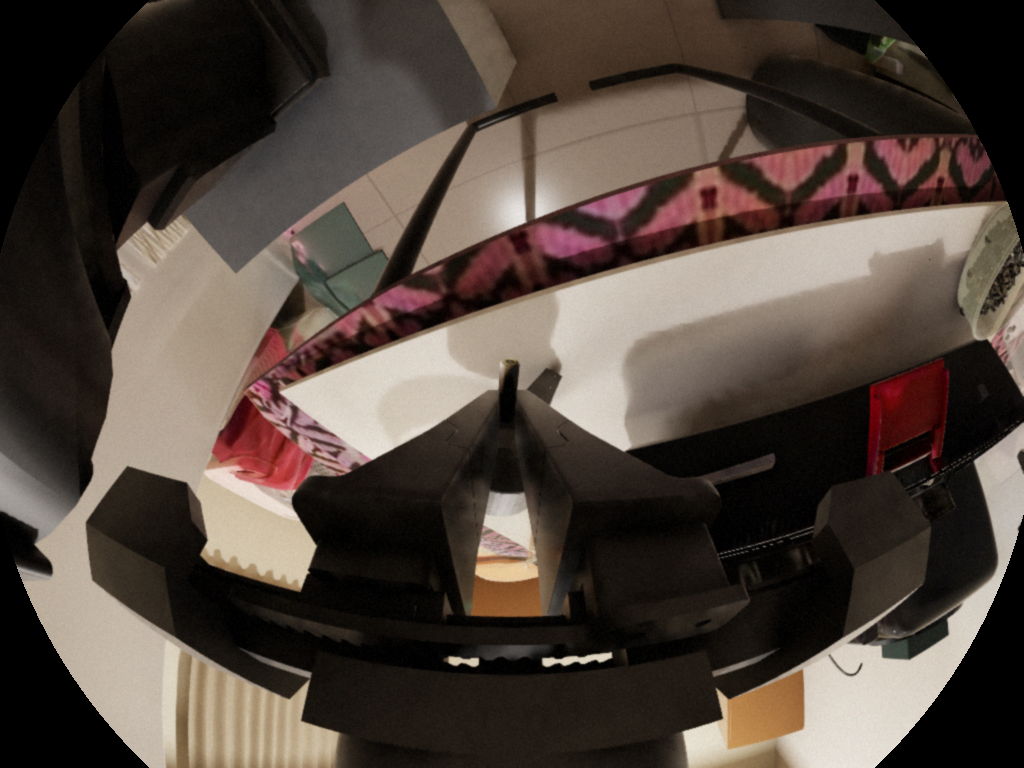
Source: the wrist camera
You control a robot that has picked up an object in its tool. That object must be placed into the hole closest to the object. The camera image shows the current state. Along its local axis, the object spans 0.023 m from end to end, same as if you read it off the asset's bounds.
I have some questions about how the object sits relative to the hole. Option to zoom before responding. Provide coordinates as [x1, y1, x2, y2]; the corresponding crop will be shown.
[440, 310, 610, 480]
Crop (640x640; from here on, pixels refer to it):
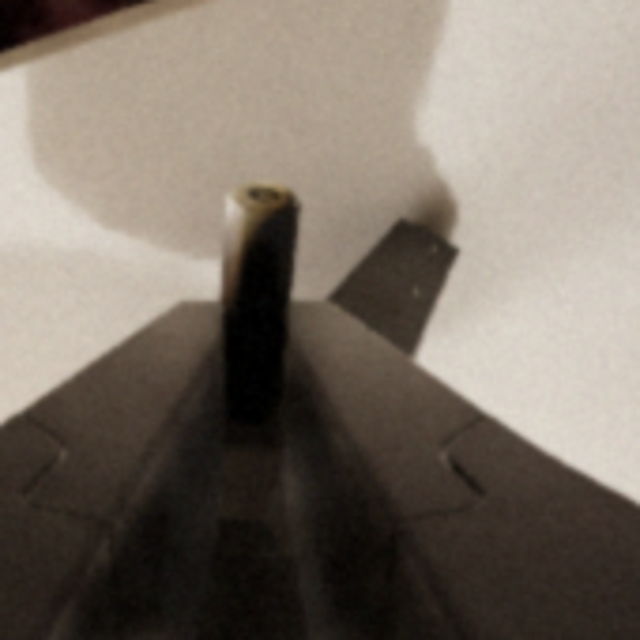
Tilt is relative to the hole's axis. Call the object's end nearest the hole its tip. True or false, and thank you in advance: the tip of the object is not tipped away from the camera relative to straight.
True
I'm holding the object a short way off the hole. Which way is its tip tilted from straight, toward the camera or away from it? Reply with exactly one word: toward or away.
toward
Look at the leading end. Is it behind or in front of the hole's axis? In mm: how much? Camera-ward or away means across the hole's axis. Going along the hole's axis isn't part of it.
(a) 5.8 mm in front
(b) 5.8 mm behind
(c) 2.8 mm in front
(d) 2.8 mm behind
b
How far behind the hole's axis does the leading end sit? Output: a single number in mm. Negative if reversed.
5.8
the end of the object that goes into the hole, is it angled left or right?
right
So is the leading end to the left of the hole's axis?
yes
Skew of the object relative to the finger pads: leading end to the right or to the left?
left
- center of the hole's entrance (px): [252, 498]
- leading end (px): [245, 410]
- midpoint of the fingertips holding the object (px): [263, 333]
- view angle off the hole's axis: 30°
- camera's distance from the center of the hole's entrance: 13.3 cm
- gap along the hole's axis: 6.0 mm
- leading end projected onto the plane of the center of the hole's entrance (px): [238, 442]
